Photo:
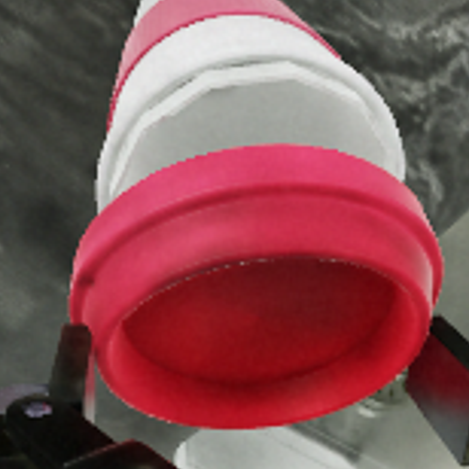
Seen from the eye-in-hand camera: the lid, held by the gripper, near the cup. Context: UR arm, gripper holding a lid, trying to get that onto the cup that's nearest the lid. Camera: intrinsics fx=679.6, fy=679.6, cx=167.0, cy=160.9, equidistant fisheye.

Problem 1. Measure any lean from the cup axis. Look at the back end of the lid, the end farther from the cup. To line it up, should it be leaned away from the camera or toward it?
Toward it

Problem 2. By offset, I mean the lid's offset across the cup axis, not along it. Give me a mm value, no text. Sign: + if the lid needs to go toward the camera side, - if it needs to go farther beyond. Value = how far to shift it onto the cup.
4

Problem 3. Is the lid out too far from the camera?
Yes

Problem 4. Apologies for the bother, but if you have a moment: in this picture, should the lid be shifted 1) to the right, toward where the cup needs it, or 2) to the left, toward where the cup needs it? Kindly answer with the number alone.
1

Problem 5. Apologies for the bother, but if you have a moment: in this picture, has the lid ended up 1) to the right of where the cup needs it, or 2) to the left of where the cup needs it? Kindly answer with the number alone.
2

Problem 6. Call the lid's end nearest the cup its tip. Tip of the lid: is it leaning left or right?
Right.

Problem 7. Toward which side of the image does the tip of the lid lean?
Right
